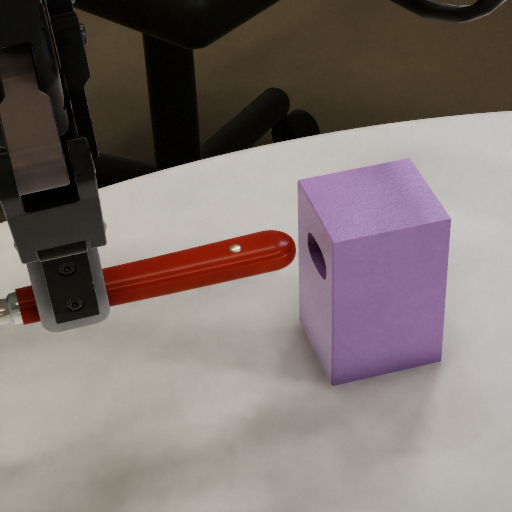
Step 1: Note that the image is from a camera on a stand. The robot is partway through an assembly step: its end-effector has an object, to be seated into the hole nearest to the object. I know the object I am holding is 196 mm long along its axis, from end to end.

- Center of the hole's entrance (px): (316, 255)
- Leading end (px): (294, 244)
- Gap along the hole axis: 7.1 mm
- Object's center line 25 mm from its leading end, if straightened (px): (221, 259)
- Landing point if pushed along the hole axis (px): (315, 240)
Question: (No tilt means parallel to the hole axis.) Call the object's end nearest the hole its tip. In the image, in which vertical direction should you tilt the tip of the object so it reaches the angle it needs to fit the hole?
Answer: Down
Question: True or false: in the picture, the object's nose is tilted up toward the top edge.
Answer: True
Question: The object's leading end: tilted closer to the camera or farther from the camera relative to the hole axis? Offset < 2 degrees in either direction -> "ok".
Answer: Closer
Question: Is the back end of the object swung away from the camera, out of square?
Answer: Yes
